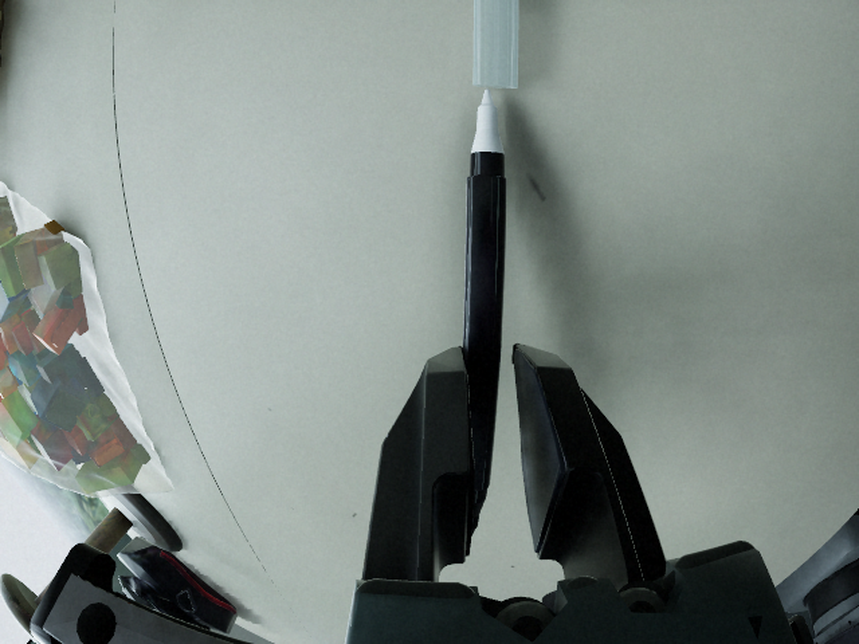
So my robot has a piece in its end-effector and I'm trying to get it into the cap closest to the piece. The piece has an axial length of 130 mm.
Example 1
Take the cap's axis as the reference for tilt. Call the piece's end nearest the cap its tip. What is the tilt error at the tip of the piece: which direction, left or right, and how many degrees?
Left, 1.7°

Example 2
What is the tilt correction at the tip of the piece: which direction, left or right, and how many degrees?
Right, 1.7°

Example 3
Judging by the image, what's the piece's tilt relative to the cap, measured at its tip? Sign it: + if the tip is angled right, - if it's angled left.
-1.7°

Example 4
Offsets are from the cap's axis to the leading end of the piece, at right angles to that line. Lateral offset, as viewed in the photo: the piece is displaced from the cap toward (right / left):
Left

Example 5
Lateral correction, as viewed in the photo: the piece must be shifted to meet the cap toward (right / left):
Right

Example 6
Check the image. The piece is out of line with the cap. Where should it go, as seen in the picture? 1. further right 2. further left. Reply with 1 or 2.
1

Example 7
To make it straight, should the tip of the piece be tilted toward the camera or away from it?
The tip should be tilted 16.8° toward the camera.
